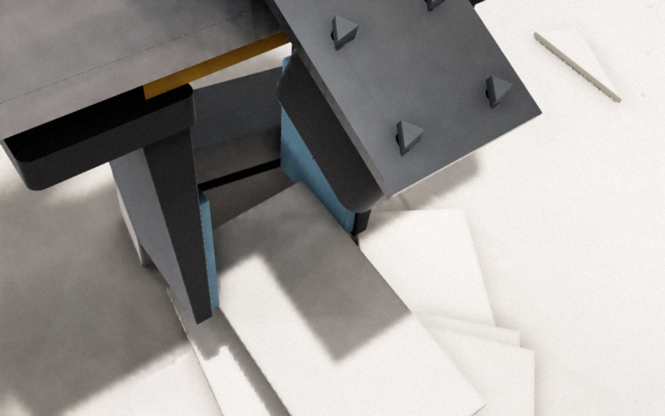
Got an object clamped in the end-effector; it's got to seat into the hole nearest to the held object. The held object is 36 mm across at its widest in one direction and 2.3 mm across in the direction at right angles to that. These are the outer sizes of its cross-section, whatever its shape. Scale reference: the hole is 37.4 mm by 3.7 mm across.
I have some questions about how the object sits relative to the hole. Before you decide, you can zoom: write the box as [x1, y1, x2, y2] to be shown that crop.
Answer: [40, 6, 450, 416]
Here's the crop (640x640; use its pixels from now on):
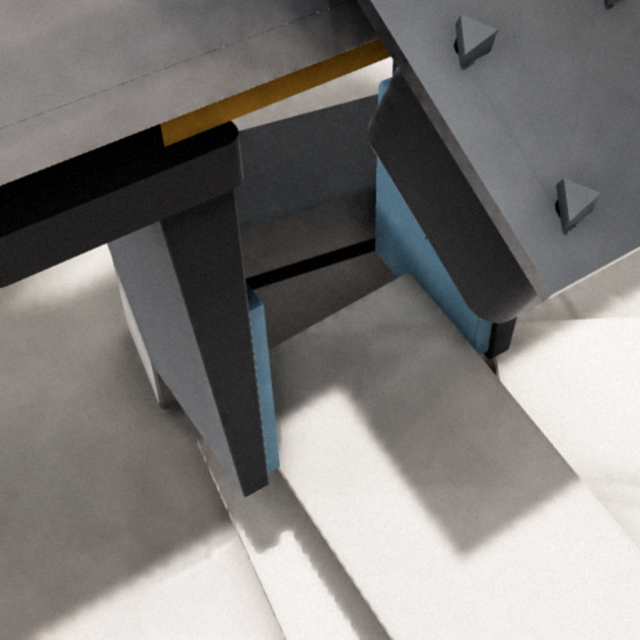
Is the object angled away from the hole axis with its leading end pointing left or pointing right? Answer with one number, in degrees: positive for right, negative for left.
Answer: -8
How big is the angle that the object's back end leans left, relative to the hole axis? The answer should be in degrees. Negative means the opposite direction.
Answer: -8
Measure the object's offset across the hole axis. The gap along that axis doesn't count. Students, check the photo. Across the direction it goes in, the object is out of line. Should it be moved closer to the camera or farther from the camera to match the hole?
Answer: Farther
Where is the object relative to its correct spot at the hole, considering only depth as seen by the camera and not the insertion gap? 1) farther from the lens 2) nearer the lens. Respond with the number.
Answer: 2
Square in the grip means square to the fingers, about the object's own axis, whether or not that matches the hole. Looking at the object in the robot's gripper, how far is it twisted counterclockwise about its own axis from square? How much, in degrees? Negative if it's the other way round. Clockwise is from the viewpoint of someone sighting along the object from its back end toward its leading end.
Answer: 6
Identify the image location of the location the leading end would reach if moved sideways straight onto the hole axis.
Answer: x=332, y=336
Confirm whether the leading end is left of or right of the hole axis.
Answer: left
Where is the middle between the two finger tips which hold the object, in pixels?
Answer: x=333, y=351
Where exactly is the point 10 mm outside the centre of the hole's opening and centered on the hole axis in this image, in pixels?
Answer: x=320, y=312
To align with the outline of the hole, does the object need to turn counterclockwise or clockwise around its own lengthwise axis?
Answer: clockwise
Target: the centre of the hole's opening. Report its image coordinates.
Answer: x=297, y=268
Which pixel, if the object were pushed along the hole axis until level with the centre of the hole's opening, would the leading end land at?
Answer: x=283, y=257
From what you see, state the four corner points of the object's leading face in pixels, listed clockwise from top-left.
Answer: x=219, y=377, x=410, y=271, x=410, y=279, x=221, y=384
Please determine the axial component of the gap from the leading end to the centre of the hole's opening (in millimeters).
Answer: 15.5 mm
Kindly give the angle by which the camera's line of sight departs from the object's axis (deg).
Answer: 60°
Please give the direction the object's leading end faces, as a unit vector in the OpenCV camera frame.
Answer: [-0.57, -0.69, 0.44]
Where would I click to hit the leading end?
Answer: x=318, y=326
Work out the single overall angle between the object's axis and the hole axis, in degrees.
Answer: 8°
